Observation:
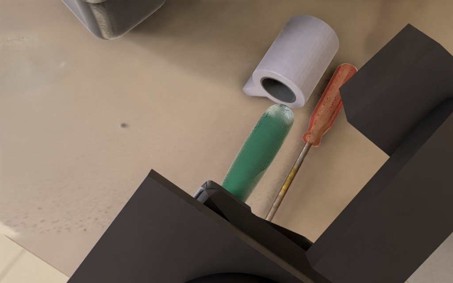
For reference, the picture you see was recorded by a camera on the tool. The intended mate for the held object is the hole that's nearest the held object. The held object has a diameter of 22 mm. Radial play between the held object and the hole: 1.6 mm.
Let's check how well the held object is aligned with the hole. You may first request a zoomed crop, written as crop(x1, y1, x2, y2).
crop(220, 70, 380, 230)
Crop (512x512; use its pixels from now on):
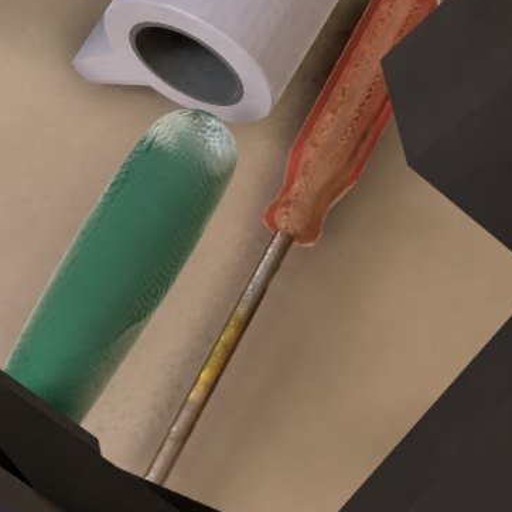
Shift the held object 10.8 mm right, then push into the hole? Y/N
No. That move goes the wrong way. Swing the held object's rear end 6° farther from the camera, pivoting on its leading end. Move the held object 10.8 mm left. Then guide it straight in.
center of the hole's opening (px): [185, 65]
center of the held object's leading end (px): [211, 120]
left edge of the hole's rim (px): [134, 34]
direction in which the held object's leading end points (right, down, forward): [0.53, -0.80, 0.30]
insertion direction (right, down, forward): [0.53, -0.82, 0.20]
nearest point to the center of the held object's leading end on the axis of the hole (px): [167, 93]
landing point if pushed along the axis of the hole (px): [228, 91]
